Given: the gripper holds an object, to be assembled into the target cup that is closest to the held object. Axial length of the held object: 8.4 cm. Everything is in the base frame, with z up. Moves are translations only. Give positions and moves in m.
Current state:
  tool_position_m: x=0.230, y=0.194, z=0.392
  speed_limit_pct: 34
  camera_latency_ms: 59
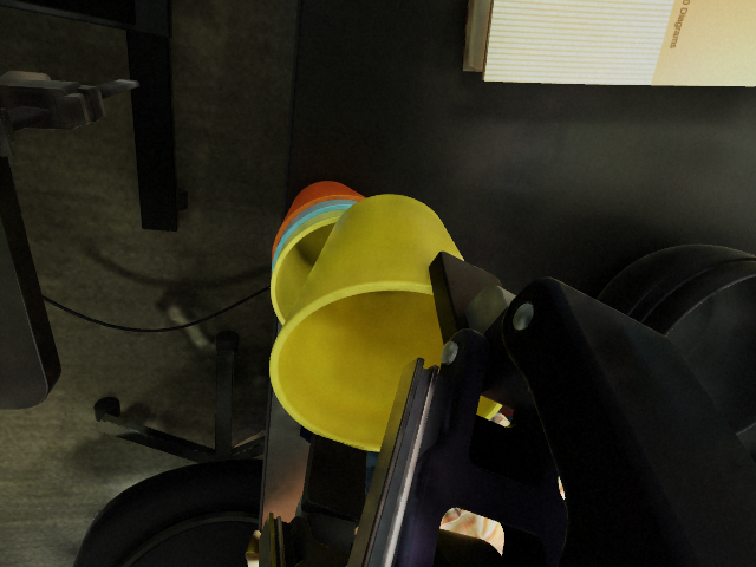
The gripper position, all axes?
x=0.230, y=0.194, z=0.392

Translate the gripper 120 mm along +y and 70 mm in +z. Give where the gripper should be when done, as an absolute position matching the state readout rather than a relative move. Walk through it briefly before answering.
Now at x=0.230, y=0.194, z=0.392
Move by x=0.000, y=0.120, z=0.070
x: 0.230 + 0.000 = 0.230
y: 0.194 + 0.120 = 0.314
z: 0.392 + 0.070 = 0.462
So: x=0.230, y=0.314, z=0.462

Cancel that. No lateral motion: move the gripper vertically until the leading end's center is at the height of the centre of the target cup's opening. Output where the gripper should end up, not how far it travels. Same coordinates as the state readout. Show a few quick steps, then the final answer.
Now at x=0.230, y=0.194, z=0.392
Move by x=0.000, y=0.000, z=-0.009
x: 0.230 + 0.000 = 0.230
y: 0.194 + 0.000 = 0.194
z: 0.392 - 0.009 = 0.383
So: x=0.230, y=0.194, z=0.383
